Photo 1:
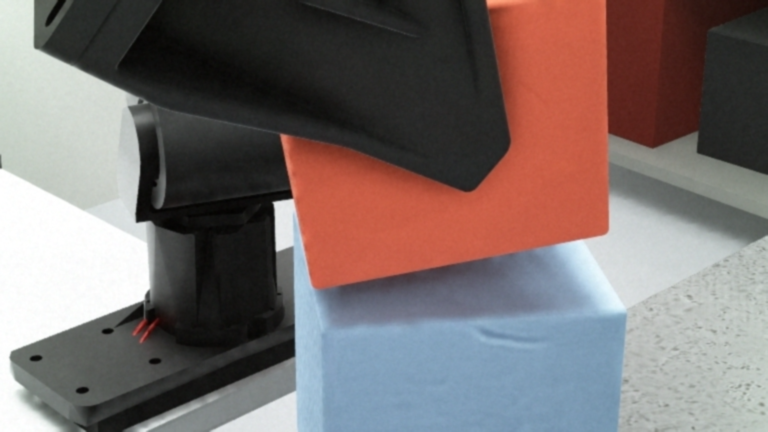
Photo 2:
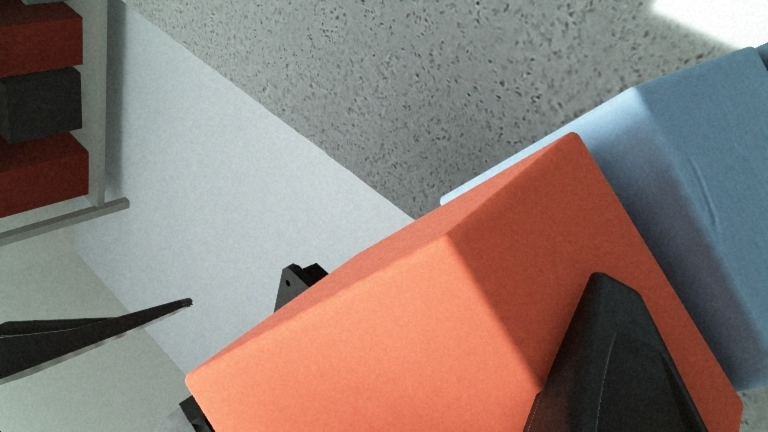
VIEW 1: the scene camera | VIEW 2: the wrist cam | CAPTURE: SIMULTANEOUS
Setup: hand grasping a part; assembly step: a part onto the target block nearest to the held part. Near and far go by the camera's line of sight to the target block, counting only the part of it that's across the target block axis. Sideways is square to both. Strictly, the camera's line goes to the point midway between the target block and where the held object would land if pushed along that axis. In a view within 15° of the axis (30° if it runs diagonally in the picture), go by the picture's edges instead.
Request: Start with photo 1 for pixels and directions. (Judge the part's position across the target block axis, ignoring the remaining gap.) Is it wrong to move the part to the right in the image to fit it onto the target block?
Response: No
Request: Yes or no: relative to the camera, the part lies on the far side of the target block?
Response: Yes
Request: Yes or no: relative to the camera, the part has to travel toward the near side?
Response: Yes
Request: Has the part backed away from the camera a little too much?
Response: Yes
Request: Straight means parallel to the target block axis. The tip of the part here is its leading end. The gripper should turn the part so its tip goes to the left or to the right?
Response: So the tip goes to the left.
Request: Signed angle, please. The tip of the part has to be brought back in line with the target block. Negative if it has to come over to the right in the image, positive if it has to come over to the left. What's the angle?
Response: 5°
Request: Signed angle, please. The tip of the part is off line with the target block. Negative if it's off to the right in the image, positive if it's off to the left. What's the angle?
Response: -5°
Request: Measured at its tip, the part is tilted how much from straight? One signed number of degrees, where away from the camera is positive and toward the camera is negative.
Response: +15°
